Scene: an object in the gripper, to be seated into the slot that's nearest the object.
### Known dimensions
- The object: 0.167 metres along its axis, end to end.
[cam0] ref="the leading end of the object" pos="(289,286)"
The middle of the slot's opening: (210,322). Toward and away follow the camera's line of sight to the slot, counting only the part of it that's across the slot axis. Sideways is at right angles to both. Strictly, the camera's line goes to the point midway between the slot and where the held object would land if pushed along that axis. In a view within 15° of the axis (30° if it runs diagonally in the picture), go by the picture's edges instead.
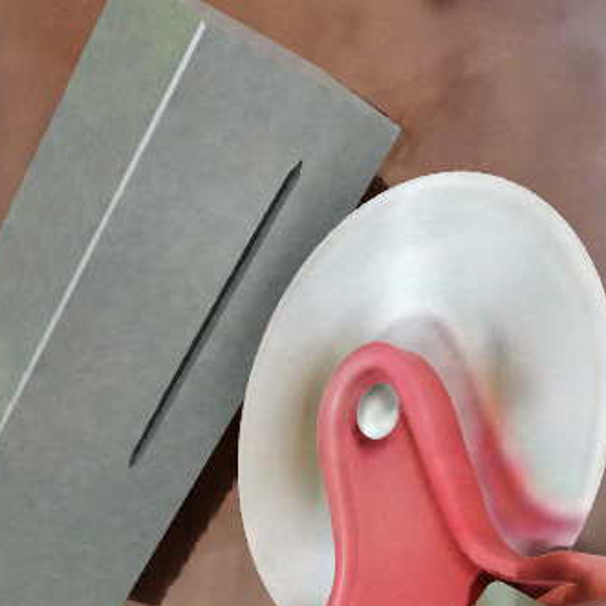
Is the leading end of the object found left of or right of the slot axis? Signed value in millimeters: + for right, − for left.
13.5
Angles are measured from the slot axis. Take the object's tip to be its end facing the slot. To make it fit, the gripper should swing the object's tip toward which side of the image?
Left
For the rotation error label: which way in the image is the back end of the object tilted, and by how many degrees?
Left, 3°
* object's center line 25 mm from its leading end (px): (361,373)
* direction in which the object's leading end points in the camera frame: [-0.47, -0.61, 0.64]
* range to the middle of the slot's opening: 18.0 cm
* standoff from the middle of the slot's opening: 4.0 mm
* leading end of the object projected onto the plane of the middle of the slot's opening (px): (277,274)
